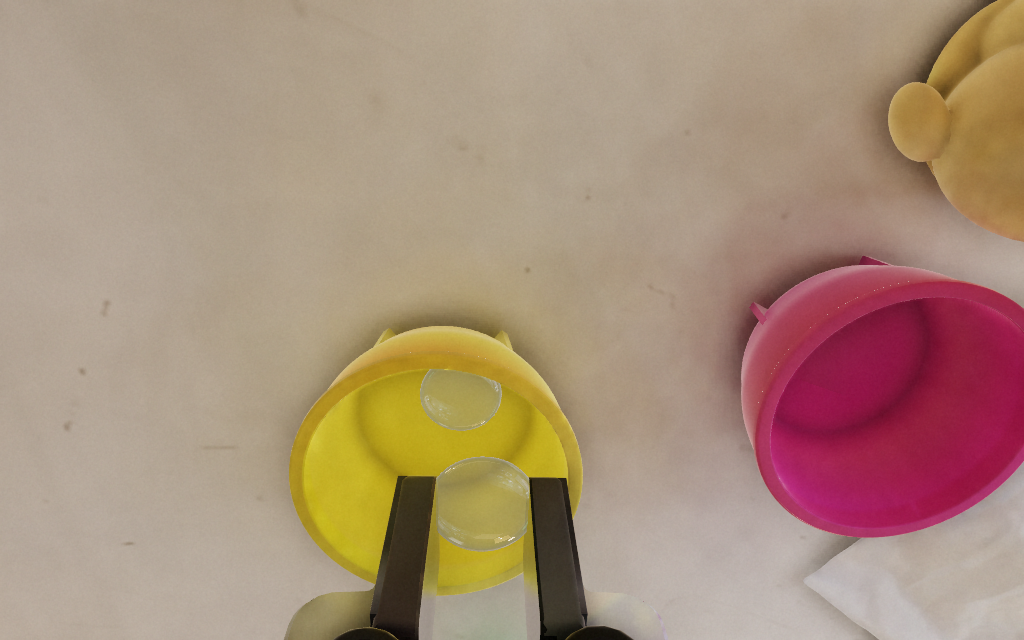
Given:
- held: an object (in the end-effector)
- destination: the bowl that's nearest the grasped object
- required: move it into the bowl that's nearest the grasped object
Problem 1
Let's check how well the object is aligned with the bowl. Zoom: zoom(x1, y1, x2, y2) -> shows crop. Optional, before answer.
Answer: zoom(100, 50, 690, 640)
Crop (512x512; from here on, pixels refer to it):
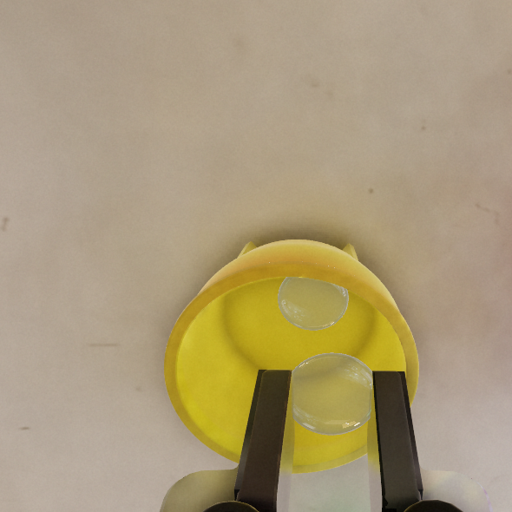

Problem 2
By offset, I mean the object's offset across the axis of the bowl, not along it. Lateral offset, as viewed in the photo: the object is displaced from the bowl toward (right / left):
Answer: Right

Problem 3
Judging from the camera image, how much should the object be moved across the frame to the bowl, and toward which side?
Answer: 9.1 mm toward the left

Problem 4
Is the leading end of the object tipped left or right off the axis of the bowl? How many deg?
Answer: Right, 1°

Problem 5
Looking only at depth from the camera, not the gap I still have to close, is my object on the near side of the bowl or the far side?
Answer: It's on the near side.

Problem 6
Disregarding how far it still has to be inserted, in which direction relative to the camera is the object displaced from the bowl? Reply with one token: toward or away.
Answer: toward
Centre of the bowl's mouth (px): (292, 378)
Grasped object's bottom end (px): (332, 386)
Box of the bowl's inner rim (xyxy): [176, 277, 405, 465]
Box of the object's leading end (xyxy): [287, 348, 376, 421]
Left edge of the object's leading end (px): (287, 384)
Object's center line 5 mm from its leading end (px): (331, 400)
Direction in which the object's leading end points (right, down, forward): [-0.02, -0.40, 0.91]
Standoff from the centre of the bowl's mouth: 5.9 mm
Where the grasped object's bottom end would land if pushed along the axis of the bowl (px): (332, 369)
